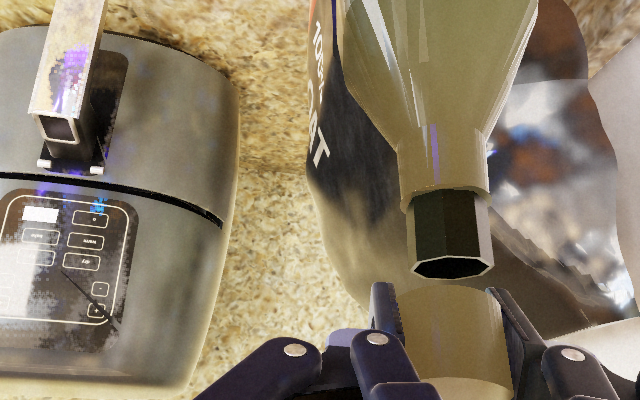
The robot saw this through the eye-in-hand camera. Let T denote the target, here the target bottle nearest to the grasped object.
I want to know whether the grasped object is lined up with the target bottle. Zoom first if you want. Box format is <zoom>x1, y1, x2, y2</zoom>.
<zoom>330, 160, 570, 400</zoom>
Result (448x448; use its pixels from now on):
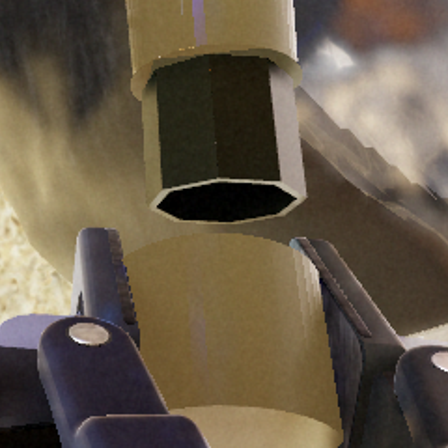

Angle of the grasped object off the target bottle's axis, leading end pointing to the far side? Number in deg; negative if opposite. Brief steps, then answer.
If it were straight, the grasped object would be seen about 77° from end-on
It's seen about 63° from end-on
Its back end leans 77 - 63 = 14° to the near side, so its leading end points to the far side
So: 14

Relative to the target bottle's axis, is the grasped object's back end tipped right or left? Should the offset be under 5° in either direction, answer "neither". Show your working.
Leading end at x=211, y=281
20 mm back along its center line: x=221, y=408
If it were straight, that would be at x=221, y=417
The difference has a component of 1.0 px right
At about 7.06 px/mm, that's 1.0 / 7.06 = 0.1 mm
Its back end leans asin(0.1 / 20) = 0° that way
So: neither

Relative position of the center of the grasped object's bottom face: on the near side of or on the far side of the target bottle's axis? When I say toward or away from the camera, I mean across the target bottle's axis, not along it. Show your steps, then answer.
Leading end at x=211, y=281, target bottle at x=225, y=203
Gap along the axis ≈ 15.7 mm
Pushed straight on, it lands at x=204, y=186
Its miss has a component of 18.2 px to the near side
Scale that way ≈ 1.84 px/mm
Offset = 18.2 / 1.84 = 9.9 mm
So: near side

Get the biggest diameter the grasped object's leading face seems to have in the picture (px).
210 px

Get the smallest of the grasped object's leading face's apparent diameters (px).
96 px

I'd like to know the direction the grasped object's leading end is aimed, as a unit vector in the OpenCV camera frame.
[0.08, -0.78, 0.63]

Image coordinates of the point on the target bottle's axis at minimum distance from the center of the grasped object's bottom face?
x=233, y=295
